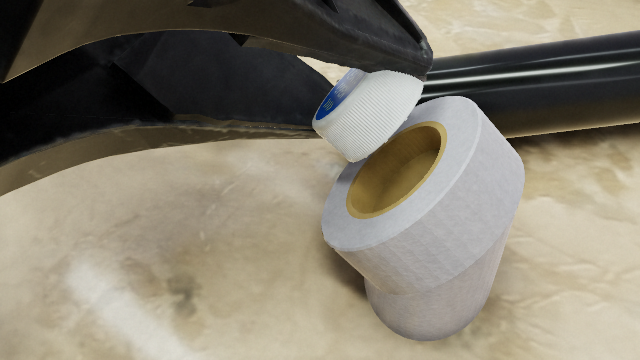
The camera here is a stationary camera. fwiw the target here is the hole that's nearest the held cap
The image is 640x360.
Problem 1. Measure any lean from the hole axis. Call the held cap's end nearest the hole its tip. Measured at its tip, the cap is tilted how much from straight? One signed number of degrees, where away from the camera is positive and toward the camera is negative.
-7°
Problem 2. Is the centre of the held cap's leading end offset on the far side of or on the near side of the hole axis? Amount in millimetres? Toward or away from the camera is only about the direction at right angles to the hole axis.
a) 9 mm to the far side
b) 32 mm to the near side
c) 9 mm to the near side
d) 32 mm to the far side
a
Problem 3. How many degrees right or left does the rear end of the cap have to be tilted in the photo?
4° right.
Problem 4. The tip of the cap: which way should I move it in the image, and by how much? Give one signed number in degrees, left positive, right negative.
4°
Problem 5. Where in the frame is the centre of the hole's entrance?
(394, 168)
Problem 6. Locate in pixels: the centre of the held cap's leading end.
(385, 121)
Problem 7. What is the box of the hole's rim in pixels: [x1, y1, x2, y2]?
[351, 125, 441, 213]
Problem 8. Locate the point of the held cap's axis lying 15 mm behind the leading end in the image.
(346, 86)
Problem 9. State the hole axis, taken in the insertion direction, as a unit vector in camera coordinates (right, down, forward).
[0.67, 0.64, 0.37]
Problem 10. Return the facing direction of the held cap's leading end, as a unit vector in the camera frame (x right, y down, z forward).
[0.74, 0.62, 0.25]
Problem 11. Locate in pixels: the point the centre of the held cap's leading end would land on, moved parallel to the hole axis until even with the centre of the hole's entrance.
(403, 140)
